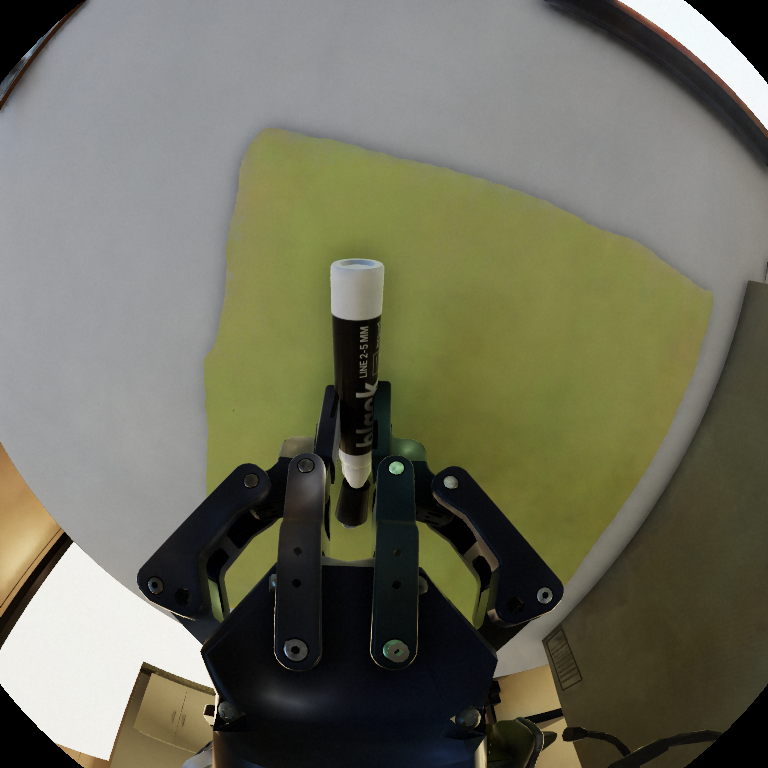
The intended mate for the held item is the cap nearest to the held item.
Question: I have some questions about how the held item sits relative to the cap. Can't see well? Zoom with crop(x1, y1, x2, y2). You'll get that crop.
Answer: crop(290, 380, 420, 510)
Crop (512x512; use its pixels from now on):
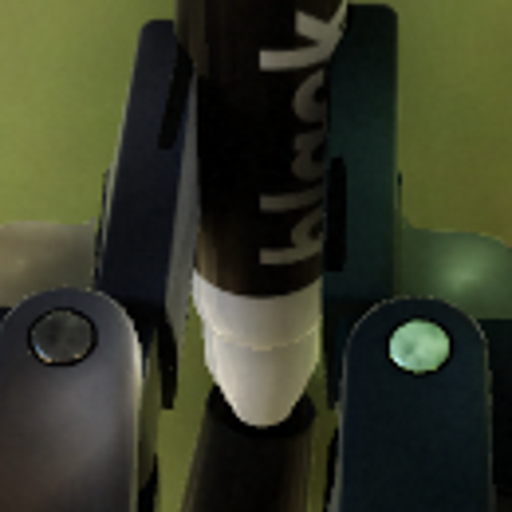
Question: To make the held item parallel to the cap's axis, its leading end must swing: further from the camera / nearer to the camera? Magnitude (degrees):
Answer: nearer, 14 deg
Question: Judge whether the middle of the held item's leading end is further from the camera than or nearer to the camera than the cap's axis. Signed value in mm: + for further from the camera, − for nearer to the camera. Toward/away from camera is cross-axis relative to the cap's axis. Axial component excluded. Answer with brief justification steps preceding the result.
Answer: Leading end at (262, 402), cap at (261, 406)
Gap along the axis ≈ 3.0 mm
Pushed straight in, it lands at (259, 420)
Its miss has a component of 13.7 px nearer to the camera
Scale that way ≈ 4.41 px/mm
Offset = 13.7 / 4.41 = 3.1 mm
Final answer: -3.1
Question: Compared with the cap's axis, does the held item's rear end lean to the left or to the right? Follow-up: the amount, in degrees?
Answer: left, 6 deg
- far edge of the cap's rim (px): (266, 376)
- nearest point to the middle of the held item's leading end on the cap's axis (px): (264, 389)
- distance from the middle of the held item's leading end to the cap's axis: 3.1 mm
